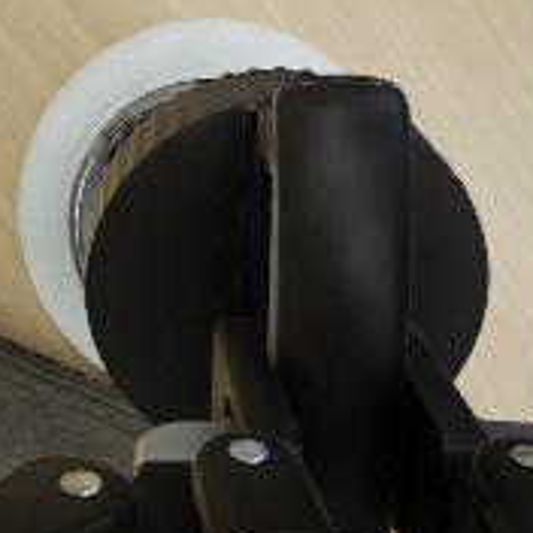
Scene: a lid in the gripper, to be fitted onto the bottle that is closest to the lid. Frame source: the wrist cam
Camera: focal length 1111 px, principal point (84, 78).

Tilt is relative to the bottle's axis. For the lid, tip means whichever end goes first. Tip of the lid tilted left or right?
Left
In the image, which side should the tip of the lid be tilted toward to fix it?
Right
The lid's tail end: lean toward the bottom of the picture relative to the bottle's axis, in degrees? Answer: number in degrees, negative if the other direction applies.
+18
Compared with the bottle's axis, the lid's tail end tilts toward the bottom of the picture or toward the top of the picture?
down
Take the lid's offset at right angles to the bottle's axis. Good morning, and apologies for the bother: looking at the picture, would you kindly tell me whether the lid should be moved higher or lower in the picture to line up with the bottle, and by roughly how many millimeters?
Higher, by 1.1 mm
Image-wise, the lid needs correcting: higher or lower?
Higher
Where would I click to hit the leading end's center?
(269, 241)
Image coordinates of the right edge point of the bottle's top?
(356, 227)
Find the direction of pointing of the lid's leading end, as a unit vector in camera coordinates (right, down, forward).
[0.02, -0.27, 0.96]
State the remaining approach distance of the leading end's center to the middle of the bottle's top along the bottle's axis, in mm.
Hard to tell from nearly end-on: roughly 4 to 28 mm. A look from the side would settle it.
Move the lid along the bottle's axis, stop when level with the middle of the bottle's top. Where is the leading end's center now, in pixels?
(264, 232)
